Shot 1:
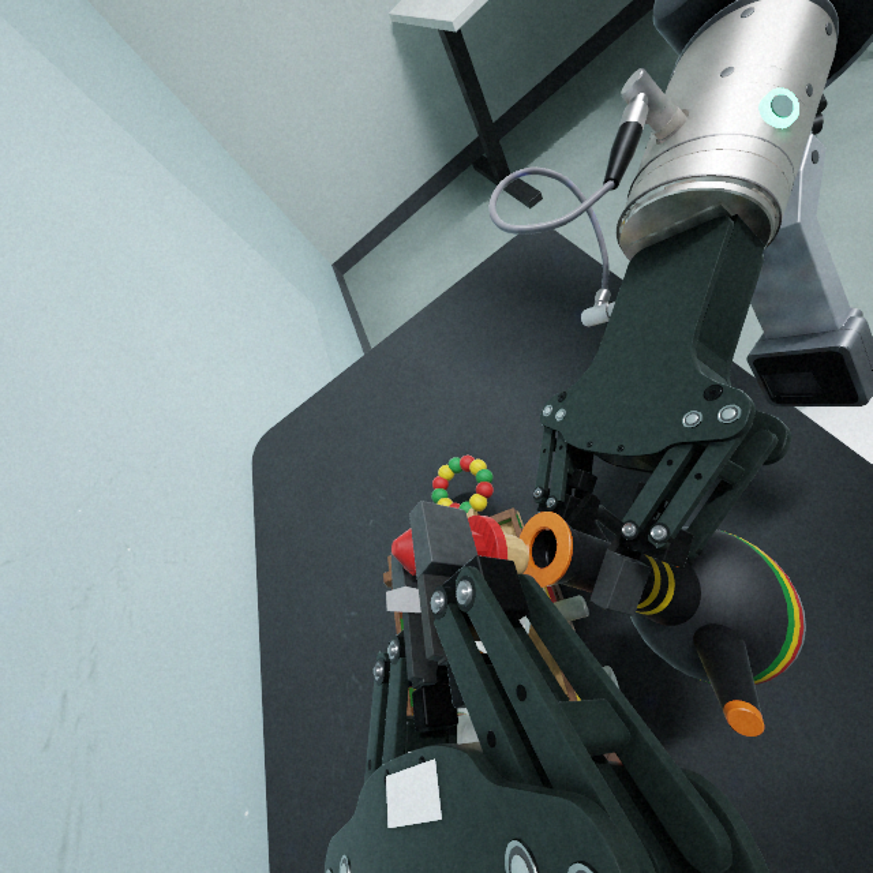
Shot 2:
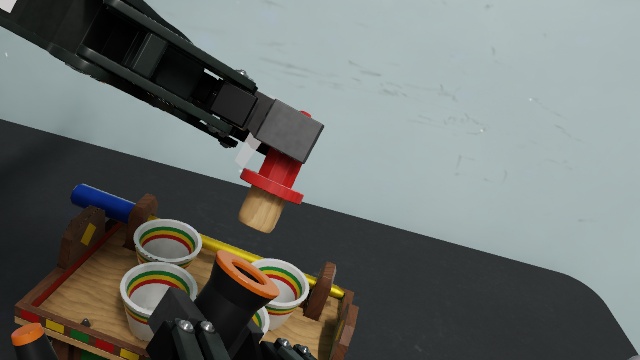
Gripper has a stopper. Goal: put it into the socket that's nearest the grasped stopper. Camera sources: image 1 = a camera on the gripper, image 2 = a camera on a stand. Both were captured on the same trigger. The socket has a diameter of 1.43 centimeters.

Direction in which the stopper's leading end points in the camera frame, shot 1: [0.85, 0.21, 0.48]
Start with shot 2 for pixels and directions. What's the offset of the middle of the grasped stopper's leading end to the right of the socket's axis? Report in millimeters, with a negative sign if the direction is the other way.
-8.1
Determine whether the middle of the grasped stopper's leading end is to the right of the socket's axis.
No
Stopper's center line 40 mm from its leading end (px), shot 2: [299, 126]
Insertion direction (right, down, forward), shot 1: [0.86, 0.35, 0.37]
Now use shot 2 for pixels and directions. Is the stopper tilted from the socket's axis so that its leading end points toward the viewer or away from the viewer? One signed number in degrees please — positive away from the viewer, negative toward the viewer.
-1
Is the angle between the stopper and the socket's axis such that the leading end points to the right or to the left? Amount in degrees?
Right, 10°
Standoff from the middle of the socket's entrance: 15.0 mm
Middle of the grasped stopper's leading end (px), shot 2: [253, 226]
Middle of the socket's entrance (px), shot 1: [541, 547]
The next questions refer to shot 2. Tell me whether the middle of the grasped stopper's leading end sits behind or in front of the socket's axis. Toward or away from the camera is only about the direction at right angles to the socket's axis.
In front
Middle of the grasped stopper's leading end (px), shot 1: [515, 556]
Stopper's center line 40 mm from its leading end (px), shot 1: [411, 548]
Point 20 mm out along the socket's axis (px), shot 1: [498, 533]
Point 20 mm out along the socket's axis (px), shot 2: [280, 227]
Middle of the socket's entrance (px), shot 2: [249, 272]
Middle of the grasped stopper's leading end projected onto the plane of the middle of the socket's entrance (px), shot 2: [230, 260]
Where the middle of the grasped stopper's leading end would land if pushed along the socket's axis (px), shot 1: [549, 566]
